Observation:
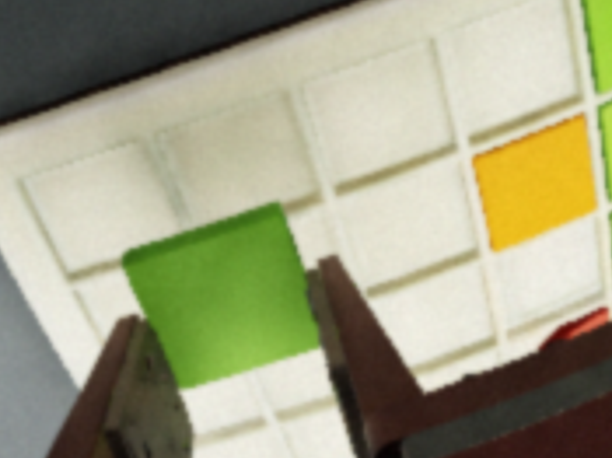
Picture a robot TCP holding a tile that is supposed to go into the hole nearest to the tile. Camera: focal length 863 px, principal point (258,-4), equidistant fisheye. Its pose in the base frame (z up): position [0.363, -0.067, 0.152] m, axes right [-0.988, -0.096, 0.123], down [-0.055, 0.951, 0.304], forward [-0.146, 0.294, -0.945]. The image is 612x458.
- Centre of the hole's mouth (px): (242,169)
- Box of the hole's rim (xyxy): [153, 88, 325, 242]
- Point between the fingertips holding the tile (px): (248,352)
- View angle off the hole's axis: 30°
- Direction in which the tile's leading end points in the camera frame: [-0.08, -0.18, 0.98]
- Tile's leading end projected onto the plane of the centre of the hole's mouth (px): (211,186)
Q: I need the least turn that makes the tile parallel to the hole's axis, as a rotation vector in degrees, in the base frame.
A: [-7, -3, 0]
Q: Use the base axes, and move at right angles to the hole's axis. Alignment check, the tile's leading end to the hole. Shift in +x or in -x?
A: -x
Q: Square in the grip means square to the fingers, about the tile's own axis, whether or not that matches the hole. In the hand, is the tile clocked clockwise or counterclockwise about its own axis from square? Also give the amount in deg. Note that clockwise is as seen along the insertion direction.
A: Counterclockwise, 2°
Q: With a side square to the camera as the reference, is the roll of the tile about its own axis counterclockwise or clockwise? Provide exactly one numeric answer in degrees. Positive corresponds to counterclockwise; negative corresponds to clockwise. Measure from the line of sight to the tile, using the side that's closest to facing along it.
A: 15
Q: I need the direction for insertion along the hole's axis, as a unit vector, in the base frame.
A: [0.00, 0.00, -1.00]
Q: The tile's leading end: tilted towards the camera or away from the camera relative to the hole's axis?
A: Away
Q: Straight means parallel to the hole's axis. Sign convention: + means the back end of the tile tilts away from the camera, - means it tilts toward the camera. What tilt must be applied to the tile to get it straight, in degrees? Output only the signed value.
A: +8
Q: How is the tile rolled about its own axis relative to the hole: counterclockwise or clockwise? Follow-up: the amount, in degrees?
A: Counterclockwise, 1°
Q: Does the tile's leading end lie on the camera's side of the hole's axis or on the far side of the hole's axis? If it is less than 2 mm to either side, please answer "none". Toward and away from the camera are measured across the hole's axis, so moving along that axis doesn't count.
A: Far side
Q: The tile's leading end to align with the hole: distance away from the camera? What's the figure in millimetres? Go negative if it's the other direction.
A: -3
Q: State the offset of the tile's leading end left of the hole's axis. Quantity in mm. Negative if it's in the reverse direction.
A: 7
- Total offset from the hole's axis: 7 mm
